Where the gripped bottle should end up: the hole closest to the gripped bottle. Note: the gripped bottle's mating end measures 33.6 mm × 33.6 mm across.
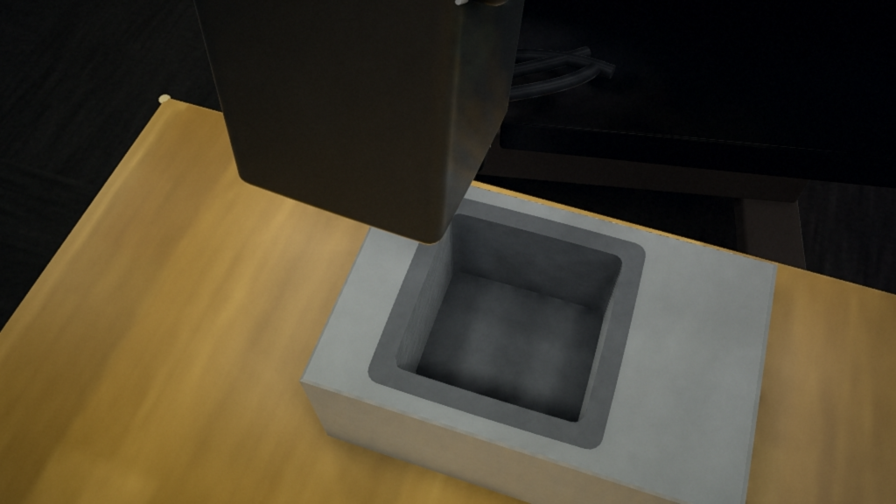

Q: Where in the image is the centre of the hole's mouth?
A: (512, 309)

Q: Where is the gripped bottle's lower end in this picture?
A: (379, 143)

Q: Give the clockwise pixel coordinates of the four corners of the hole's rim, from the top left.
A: (452, 210), (625, 256), (582, 426), (390, 366)

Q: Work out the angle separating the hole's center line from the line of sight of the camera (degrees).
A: 26.6 degrees

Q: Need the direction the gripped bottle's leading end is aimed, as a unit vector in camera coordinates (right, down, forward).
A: [-0.05, 0.60, 0.79]

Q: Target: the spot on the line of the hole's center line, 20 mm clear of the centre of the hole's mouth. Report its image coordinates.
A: (517, 261)

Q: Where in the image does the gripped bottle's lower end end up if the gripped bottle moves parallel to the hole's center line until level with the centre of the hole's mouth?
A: (401, 279)

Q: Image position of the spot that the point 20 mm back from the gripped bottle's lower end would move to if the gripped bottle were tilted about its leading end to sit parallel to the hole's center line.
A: (365, 50)

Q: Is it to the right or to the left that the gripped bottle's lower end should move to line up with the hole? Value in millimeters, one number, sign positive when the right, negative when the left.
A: 22.9

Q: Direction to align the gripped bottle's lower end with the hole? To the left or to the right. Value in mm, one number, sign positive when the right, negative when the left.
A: 22.9

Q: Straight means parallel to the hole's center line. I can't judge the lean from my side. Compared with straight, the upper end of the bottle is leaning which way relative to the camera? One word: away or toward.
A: away

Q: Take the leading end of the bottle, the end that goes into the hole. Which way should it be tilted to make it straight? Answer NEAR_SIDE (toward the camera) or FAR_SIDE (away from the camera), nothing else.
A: FAR_SIDE

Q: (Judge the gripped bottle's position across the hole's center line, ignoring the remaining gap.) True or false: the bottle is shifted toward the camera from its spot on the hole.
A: False

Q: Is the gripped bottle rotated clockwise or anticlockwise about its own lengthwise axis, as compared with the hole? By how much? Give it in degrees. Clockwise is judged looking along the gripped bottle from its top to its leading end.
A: clockwise, 2.9 degrees

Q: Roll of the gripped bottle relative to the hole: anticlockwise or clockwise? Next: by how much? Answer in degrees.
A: clockwise, 2.9 degrees

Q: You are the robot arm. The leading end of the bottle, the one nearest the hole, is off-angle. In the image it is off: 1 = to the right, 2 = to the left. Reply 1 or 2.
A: 2

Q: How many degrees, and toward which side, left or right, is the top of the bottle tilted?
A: 4.3 degrees, right
